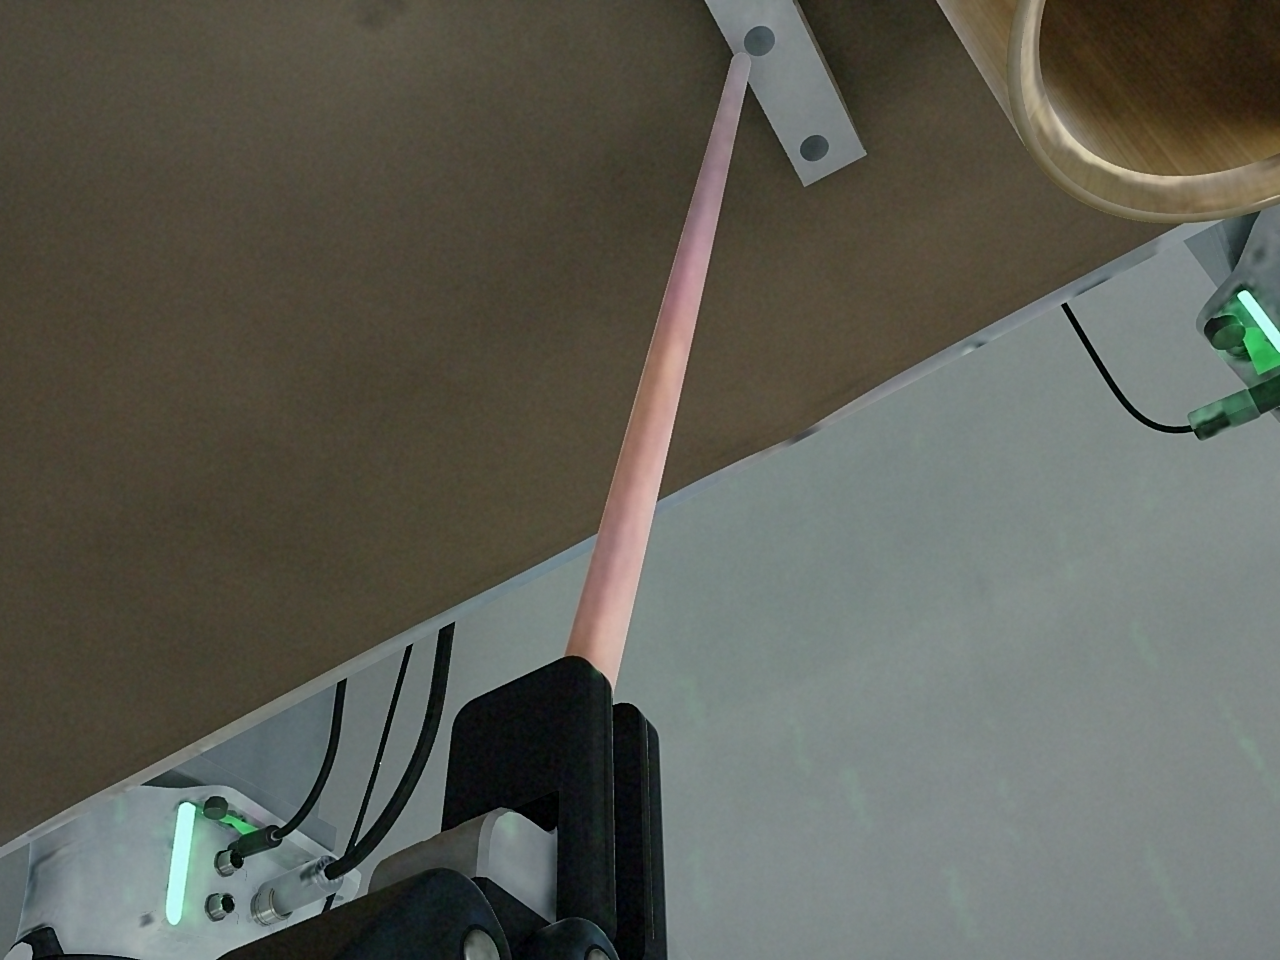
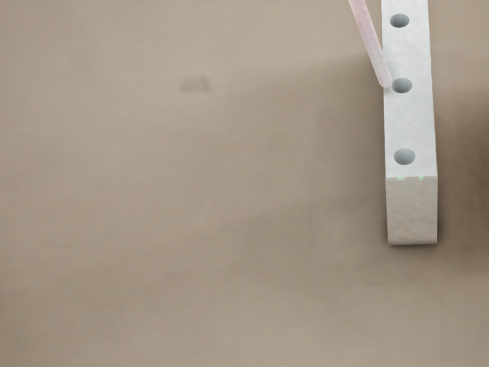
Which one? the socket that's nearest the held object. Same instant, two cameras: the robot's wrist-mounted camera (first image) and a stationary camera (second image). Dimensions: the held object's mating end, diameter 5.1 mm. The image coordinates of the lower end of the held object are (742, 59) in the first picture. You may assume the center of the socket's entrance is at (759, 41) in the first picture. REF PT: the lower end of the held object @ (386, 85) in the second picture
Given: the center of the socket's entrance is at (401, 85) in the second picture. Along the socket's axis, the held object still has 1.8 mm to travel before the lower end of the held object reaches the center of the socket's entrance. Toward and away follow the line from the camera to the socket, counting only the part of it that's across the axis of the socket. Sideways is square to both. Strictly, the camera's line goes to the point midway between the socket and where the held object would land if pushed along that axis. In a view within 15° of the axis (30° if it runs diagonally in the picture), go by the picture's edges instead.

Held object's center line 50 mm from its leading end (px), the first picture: (714, 168)
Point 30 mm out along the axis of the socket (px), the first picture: (779, 99)
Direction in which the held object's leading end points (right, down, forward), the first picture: [0.18, -0.71, 0.68]
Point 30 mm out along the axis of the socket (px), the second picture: (400, 27)
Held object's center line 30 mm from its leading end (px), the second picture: (365, 23)
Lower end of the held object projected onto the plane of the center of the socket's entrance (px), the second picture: (387, 88)
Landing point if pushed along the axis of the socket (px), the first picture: (741, 55)
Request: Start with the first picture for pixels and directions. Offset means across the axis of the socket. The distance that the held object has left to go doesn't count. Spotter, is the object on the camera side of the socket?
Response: No
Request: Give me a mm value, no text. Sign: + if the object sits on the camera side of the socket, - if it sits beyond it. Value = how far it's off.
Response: -1.8
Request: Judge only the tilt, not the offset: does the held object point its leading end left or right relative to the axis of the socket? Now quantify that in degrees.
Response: Right, 14°
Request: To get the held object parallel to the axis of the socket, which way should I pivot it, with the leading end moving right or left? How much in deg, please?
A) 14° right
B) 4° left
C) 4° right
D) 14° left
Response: D
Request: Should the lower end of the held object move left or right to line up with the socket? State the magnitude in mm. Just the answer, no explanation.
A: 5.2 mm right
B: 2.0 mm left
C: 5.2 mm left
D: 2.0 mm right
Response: A
